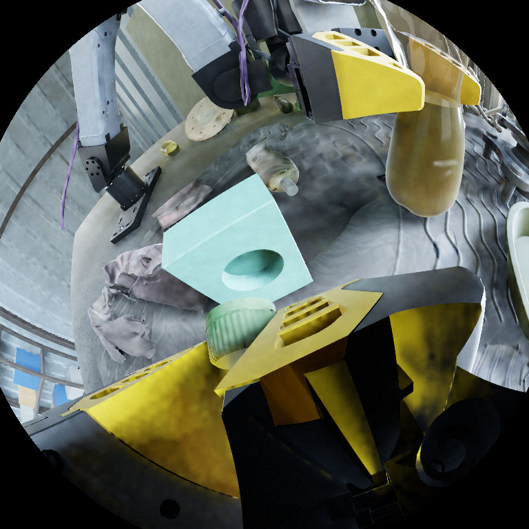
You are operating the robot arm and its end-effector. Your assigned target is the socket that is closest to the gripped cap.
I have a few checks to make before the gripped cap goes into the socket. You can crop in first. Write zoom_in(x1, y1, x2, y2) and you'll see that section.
zoom_in(150, 180, 340, 370)
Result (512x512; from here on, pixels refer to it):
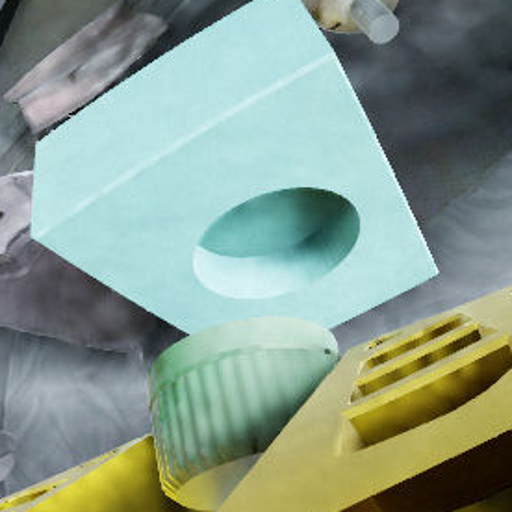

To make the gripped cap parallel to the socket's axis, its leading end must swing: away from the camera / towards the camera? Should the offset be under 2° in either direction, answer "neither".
Towards

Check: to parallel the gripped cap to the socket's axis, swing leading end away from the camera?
No

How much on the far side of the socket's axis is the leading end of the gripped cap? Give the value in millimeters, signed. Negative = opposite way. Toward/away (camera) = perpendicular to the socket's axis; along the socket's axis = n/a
-3.7

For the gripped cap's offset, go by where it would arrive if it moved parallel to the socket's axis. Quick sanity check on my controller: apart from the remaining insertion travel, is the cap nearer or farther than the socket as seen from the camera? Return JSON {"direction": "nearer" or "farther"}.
{"direction": "nearer"}

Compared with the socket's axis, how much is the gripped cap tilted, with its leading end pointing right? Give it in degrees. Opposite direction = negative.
1.0
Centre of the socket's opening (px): (278, 249)
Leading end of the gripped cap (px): (243, 373)
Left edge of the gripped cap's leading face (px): (151, 397)
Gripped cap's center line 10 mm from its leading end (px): (259, 434)
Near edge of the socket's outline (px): (267, 192)
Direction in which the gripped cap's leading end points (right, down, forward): [-0.28, -0.71, 0.64]
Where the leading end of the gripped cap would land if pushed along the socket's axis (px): (212, 255)
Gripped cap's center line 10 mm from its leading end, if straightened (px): (261, 435)
